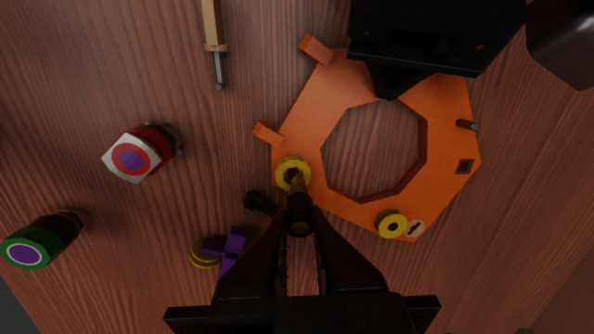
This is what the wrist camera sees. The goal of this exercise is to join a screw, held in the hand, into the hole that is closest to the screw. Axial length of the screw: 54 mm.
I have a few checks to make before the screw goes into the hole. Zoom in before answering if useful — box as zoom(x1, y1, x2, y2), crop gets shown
zoom(250, 140, 350, 240)
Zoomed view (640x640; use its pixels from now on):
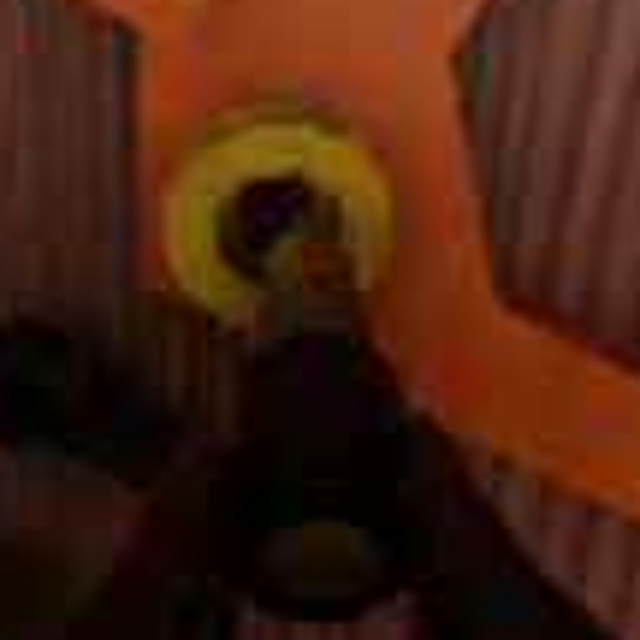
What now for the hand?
Tilt the screw's tail end 6.8° to the right and 10.1° nearer to the camera, pivoting on its leading end. Move the screw 3.6 mm to the left and 2.1 mm further from the camera. Then guide it straight in.
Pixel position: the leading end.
[310, 253]
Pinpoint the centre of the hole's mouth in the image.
[279, 231]
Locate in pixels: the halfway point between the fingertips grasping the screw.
[316, 458]
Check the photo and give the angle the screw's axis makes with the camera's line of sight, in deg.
38.5°
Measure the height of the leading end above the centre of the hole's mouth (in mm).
12.7 mm
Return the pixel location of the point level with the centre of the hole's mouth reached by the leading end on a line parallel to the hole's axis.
[300, 213]
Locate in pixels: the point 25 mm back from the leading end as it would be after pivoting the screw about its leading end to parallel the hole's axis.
[331, 346]
